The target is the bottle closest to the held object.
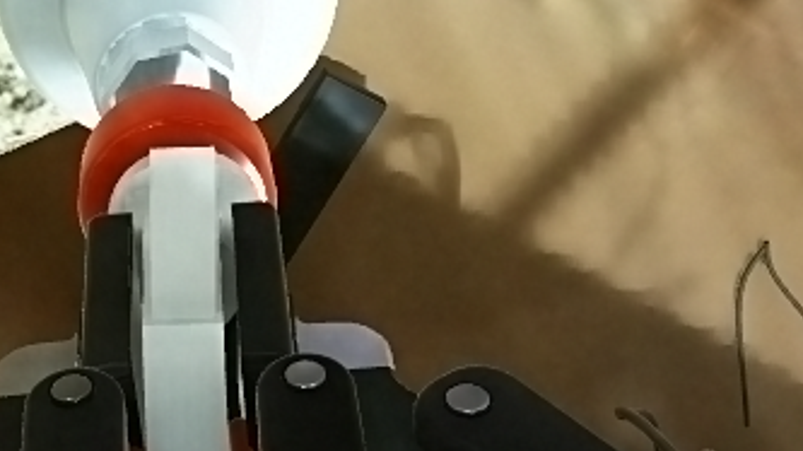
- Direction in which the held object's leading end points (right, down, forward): [-0.03, -0.35, 0.94]
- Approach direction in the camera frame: [-0.03, -0.33, 0.94]
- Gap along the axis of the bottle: 23.7 mm
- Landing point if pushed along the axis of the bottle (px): [173, 123]
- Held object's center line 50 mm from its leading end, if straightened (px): [183, 313]

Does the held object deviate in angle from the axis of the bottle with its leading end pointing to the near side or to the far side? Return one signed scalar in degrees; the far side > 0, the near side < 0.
-1

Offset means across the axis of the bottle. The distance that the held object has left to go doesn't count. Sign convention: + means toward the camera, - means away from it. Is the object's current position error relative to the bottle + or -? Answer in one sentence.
The error is -.

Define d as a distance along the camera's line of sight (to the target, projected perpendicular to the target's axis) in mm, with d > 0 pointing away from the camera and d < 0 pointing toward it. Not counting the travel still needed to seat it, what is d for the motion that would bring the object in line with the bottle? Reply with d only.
-2.2

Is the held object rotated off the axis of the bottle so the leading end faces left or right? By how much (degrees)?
0 deg
